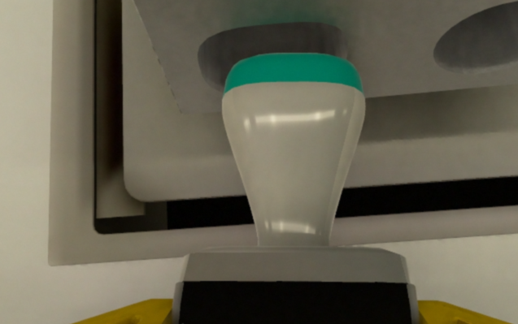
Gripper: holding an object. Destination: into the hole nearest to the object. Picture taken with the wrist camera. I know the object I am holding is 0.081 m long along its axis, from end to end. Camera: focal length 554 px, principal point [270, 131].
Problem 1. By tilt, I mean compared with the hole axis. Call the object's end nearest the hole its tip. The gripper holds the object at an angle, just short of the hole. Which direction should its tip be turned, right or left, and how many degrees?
Left, 6 degrees

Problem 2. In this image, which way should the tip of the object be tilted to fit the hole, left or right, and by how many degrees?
Left, 6 degrees

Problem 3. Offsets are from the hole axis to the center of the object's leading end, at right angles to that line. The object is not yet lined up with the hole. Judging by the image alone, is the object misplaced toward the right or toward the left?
Toward the right
